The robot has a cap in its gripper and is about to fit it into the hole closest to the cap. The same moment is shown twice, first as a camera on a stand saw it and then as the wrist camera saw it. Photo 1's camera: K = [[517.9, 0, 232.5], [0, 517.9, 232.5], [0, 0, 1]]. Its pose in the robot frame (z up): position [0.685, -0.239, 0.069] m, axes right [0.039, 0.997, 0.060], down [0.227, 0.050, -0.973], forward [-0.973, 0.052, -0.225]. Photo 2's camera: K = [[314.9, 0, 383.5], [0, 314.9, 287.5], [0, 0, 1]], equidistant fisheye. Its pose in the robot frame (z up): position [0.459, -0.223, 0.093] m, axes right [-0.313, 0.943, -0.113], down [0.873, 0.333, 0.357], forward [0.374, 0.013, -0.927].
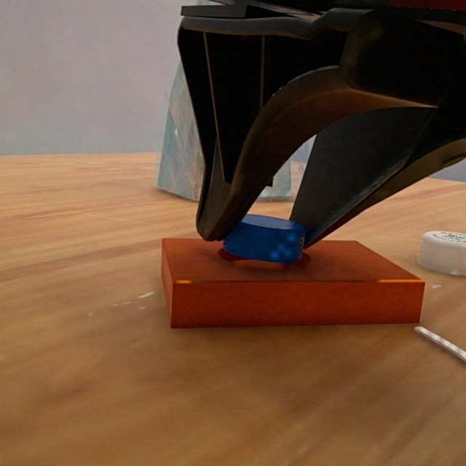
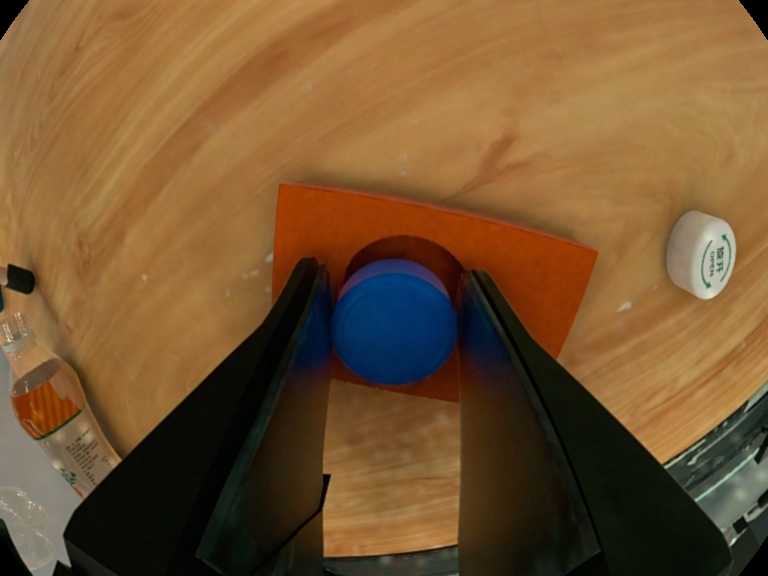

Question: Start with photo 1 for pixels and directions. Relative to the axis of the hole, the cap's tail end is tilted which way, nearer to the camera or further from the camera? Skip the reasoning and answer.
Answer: Further

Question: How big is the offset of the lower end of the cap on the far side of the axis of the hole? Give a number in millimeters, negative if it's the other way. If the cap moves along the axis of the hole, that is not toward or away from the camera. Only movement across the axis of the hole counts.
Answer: -3.5

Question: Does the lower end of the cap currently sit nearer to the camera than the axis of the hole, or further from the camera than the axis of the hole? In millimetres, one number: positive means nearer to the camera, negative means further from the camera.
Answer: 3.5

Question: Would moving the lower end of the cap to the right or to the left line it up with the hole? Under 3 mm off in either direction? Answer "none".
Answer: none

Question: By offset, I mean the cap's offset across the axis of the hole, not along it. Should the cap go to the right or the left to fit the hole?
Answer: It should go to the right.
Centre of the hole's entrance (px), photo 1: (264, 255)
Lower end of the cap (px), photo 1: (261, 251)
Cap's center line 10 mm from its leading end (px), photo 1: (265, 226)
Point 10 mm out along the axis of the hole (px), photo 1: (266, 229)
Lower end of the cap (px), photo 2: (393, 314)
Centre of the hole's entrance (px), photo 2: (404, 302)
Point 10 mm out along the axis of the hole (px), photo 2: (401, 319)
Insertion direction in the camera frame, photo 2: [0.11, -0.36, 0.93]
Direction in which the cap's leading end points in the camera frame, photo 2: [0.03, -0.35, 0.93]
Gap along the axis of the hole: 2.1 mm
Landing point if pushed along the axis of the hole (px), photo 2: (394, 311)
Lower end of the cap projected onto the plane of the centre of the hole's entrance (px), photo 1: (261, 257)

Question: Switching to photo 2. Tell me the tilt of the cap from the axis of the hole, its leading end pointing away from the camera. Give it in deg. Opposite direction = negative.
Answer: 1
